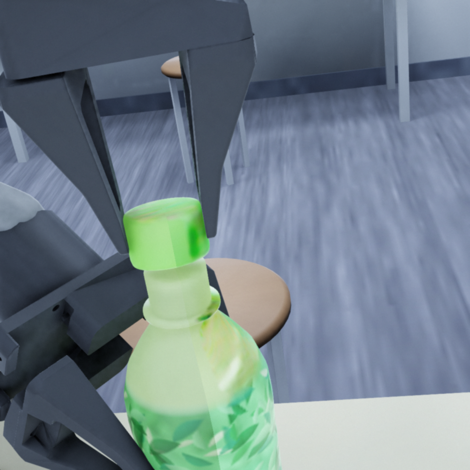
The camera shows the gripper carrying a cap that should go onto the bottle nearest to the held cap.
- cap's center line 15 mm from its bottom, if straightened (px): (163,220)
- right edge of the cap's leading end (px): (210,247)
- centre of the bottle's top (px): (174,267)

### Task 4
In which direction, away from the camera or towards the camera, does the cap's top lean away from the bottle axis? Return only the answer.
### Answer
away
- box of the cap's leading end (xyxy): [131, 241, 210, 271]
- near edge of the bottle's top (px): (177,283)
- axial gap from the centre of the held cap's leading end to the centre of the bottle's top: 7 mm
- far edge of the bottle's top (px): (171,252)

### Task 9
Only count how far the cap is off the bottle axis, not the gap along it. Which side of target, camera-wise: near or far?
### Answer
Near.

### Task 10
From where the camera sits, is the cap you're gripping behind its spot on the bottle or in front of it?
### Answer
In front
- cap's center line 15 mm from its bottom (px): (163,217)
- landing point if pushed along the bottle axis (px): (174,272)
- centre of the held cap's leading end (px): (170,255)
